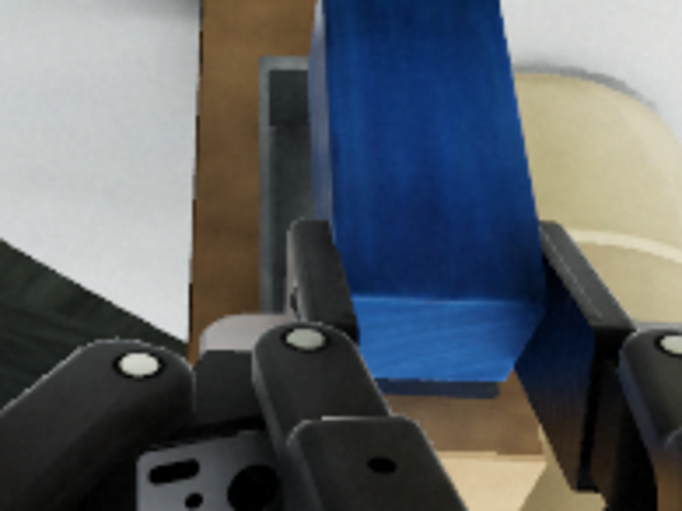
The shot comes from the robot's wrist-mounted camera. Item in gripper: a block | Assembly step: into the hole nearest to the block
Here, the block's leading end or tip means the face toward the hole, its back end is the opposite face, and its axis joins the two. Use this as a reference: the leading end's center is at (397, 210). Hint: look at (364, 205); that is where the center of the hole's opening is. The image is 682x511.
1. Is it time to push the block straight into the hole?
No. Tilt the block's back end 7 degrees farther from the camera, pivoting on its leading end. Move the block 0.006 m left and 0.002 m farther from the camera. Then push it straight in.
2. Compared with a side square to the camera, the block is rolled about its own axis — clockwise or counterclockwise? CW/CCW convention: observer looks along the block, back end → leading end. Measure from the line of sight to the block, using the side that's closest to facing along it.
counterclockwise
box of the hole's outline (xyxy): [267, 68, 485, 378]
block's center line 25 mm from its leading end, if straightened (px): (423, 114)
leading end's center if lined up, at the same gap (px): (367, 191)
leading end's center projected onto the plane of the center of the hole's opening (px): (393, 224)
